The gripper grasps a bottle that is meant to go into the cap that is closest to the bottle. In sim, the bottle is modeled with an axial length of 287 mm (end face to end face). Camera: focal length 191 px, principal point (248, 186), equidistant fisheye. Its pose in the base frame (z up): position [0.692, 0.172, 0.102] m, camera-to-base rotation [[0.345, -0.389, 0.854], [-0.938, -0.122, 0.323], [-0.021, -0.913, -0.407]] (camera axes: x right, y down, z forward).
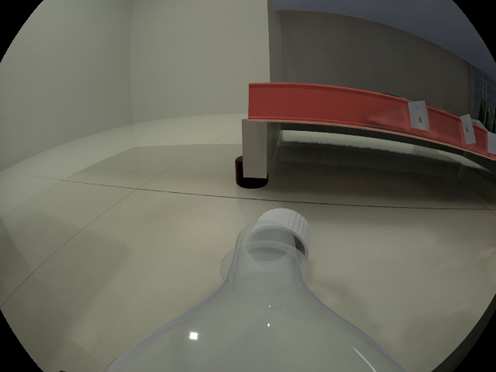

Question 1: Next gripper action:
Swing the bottle's tail end 15° left and 4° farther from the camera, pivoting on its leading end. Move the bottle 6 mm right and 7 mm farther from the camera. Then guide it straight in.

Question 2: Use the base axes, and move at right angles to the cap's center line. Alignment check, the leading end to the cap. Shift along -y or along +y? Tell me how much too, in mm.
-y, 4 mm

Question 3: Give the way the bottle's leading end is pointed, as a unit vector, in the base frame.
[0.97, 0.26, -0.01]

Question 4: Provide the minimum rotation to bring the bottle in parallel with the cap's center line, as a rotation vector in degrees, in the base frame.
[0, -1, -15]

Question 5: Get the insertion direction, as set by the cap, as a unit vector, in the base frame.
[1.00, 0.00, 0.00]

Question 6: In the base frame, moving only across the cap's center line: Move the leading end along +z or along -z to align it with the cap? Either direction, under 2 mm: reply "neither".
-z
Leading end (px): (265, 244)
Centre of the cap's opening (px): (276, 251)
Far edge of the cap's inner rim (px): (269, 268)
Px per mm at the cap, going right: 2.1
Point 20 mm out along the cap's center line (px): (264, 284)
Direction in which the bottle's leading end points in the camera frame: [0.09, -0.40, 0.91]
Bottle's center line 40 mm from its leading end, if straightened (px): (226, 325)
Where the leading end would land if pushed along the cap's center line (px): (268, 237)
